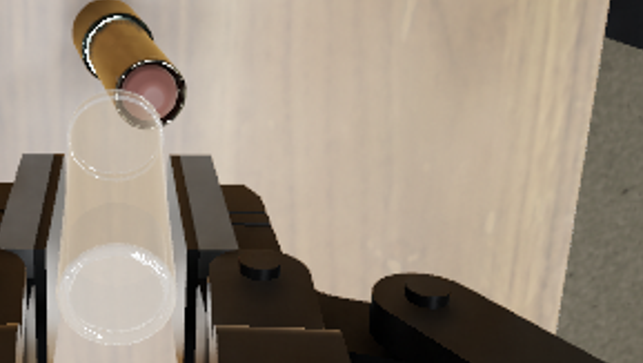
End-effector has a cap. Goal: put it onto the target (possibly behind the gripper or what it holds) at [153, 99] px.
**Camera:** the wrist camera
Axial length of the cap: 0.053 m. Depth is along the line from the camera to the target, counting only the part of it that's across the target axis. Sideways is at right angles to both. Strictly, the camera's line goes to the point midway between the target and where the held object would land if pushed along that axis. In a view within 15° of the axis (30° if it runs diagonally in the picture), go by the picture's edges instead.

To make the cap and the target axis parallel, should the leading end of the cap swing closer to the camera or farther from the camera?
farther

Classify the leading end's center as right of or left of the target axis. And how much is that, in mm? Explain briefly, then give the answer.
Leading end at (115, 132), target at (153, 99)
Gap along the axis ≈ 8.1 mm
Pushed straight on, it lands at (108, 119)
Its miss has a component of 49.2 px left
Scale that way ≈ 5.02 px/mm
Offset = 49.2 / 5.02 = 9.8 mm
Answer: 9.8 mm left

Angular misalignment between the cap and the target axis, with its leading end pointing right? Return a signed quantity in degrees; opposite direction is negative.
+12
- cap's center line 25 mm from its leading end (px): (115, 199)
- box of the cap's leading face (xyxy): [68, 89, 162, 173]
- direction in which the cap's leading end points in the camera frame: [-0.01, -0.40, 0.92]
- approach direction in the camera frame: [-0.17, -0.27, 0.95]
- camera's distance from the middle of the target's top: 19.5 cm
